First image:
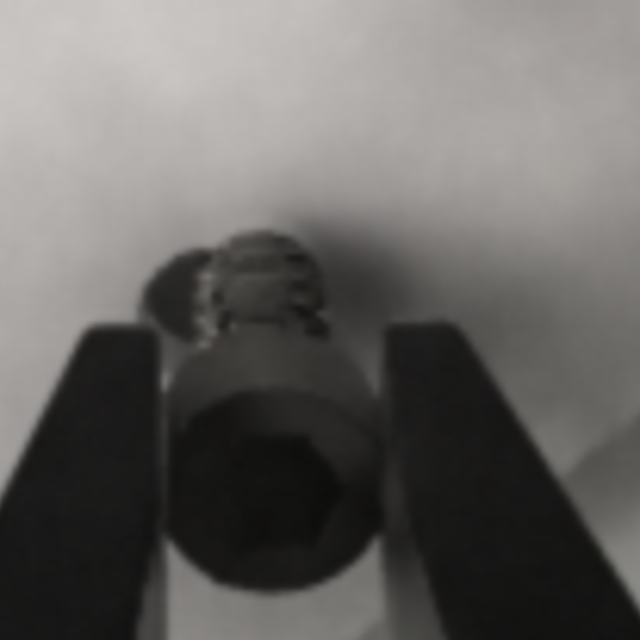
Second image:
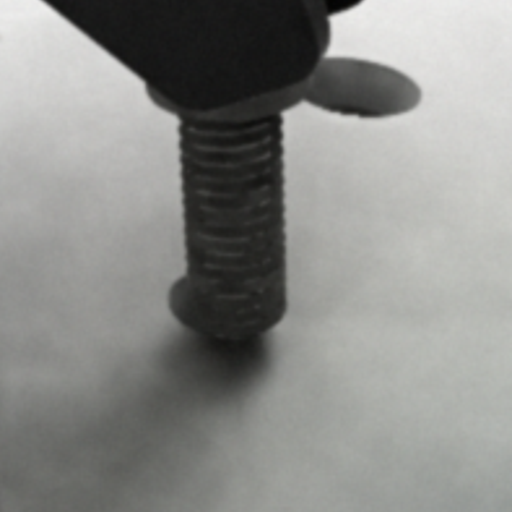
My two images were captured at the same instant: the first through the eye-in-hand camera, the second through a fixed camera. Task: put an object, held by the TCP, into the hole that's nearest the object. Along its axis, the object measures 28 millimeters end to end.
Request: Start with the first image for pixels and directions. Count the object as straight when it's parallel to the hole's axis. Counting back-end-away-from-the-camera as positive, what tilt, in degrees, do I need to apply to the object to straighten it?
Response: -7 degrees
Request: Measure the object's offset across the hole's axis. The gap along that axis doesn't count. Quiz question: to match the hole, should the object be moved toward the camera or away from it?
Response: Away from it
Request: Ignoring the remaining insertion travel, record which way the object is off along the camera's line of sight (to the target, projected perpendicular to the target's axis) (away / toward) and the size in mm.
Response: Toward, 2.3 mm
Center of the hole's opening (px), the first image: (210, 319)
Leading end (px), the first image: (257, 287)
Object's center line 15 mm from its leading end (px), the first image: (265, 388)
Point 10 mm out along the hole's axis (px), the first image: (212, 365)
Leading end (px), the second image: (237, 311)
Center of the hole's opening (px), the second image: (219, 301)
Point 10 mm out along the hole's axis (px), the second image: (228, 204)
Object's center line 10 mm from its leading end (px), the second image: (233, 206)
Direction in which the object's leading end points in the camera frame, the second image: [0.08, 0.94, 0.34]
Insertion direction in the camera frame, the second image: [-0.04, 0.92, 0.39]
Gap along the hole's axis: 2.0 mm
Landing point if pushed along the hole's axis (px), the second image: (235, 330)
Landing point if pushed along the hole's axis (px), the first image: (256, 279)
